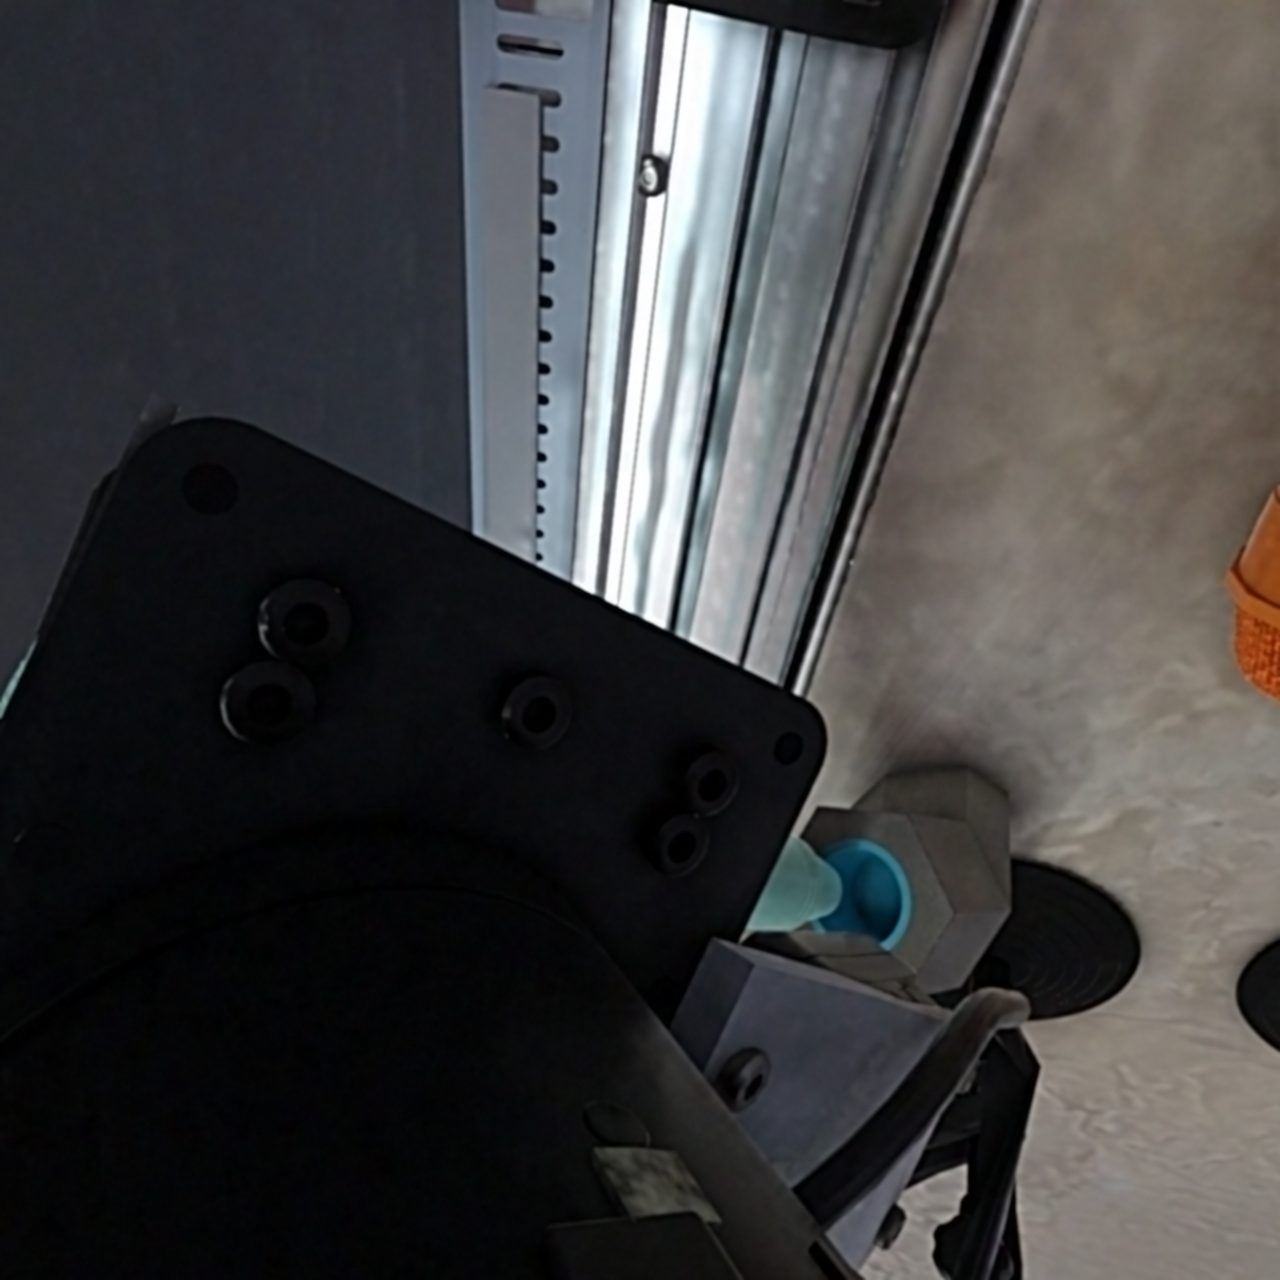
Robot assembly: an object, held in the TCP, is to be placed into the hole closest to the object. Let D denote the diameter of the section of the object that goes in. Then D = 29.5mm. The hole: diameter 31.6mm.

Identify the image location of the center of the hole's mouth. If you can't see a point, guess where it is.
(855, 897)
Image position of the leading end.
(820, 889)
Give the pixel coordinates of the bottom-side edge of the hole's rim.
(859, 949)
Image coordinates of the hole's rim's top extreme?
(851, 847)
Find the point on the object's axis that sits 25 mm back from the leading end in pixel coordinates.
(782, 882)
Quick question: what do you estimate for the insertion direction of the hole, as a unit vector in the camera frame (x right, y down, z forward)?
[0.64, 0.21, 0.74]
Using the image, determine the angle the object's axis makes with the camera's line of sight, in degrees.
27°
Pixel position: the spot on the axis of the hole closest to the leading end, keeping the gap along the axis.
(854, 897)
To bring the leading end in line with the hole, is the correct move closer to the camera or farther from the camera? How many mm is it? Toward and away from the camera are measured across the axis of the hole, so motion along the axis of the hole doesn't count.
closer, 12.1 mm
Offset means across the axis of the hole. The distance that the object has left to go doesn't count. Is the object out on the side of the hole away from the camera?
Yes
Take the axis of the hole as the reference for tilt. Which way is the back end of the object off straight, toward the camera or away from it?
Toward the camera, by 2°.
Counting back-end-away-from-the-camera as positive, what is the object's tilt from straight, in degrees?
-2 degrees
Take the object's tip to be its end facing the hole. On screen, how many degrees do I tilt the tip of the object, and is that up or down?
5°, up
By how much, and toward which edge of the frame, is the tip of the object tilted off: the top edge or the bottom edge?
5° toward the bottom edge
